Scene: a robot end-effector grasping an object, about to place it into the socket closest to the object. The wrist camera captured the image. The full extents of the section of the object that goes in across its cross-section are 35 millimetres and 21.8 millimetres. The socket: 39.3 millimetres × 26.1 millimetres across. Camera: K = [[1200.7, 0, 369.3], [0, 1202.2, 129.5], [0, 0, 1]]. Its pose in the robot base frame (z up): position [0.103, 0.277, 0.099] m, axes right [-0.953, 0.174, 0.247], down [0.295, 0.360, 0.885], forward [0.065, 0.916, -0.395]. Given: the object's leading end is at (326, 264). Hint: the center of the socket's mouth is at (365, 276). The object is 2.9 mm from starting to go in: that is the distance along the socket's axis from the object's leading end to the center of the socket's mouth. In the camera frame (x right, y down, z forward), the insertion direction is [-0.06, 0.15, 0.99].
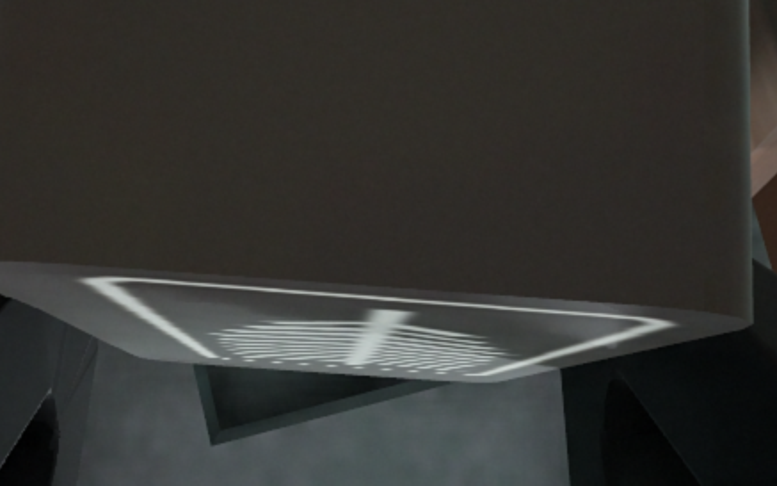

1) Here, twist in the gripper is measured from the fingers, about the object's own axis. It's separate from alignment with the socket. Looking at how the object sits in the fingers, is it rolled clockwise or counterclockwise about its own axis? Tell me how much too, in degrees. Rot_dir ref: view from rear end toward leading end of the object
1° clockwise
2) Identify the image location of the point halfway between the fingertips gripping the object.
(336, 252)
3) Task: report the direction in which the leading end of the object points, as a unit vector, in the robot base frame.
[0.18, 0.97, -0.18]
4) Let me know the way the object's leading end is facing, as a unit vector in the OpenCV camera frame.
[-0.05, 0.24, 0.97]
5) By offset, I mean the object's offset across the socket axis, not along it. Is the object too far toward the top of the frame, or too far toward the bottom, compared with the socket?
Too far toward the top
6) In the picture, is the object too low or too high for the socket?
It's too high in the picture.
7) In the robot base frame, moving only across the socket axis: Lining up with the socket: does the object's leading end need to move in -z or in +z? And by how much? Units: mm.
1.9 mm +z
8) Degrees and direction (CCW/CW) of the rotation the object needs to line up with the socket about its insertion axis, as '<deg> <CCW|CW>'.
18 CCW
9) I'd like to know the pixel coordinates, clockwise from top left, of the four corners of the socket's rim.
(155, 200), (511, 115), (574, 351), (211, 446)
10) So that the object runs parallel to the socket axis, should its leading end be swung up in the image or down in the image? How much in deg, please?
6° up
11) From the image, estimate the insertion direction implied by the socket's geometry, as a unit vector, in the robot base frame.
[0.17, 0.95, -0.28]
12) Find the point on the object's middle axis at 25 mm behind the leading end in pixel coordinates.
(330, 224)
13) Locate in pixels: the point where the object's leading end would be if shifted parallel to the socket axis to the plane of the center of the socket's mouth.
(325, 265)
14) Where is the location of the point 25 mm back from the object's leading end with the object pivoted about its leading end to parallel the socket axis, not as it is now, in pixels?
(335, 253)
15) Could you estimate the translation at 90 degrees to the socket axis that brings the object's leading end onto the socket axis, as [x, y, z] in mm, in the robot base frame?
[-3.7, 1.2, 1.9]
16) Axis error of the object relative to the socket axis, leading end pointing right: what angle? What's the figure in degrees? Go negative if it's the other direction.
1
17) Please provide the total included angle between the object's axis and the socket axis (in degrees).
6
